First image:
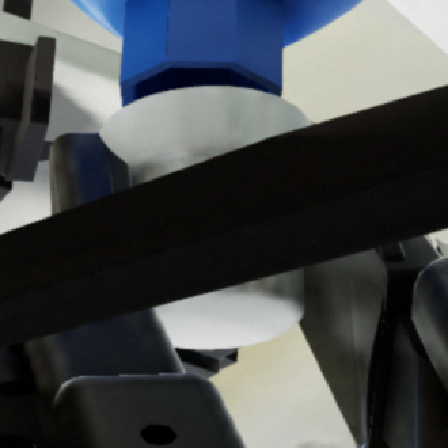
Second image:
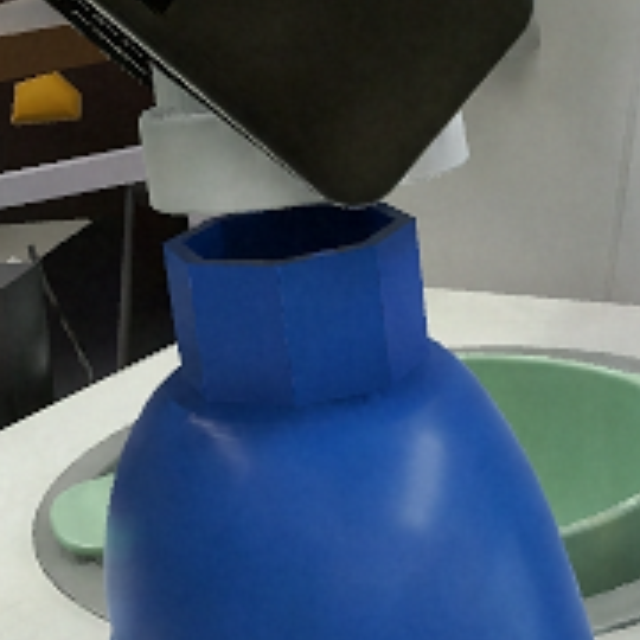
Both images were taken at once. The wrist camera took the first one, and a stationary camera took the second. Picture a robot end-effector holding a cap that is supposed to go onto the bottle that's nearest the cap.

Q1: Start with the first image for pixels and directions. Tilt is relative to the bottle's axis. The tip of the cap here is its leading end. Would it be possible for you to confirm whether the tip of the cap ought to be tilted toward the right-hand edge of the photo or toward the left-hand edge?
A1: It ought to be tilted toward the right-hand edge.
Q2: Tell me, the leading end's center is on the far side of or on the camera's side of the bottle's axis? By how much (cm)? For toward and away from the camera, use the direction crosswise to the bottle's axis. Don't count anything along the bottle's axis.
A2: 0.24 cm to the far side
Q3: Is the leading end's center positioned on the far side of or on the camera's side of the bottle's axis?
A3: far side
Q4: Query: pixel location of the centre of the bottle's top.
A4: (200, 101)
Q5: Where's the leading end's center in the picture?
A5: (203, 134)
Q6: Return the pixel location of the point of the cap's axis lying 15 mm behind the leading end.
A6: (213, 252)
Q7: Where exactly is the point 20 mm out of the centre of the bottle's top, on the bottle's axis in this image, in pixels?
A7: (193, 258)
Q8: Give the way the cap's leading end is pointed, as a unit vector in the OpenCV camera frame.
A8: [-0.01, -0.88, 0.47]
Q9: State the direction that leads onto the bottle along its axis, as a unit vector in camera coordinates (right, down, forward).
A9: [0.10, -0.88, 0.46]
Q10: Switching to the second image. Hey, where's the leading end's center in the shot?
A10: (308, 185)
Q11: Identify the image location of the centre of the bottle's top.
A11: (287, 230)
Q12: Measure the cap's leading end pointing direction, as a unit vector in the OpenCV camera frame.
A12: [0.17, 0.97, 0.15]
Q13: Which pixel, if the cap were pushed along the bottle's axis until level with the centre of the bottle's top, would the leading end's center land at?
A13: (313, 223)
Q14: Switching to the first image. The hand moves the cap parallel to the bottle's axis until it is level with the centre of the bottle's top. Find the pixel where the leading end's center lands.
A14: (204, 111)
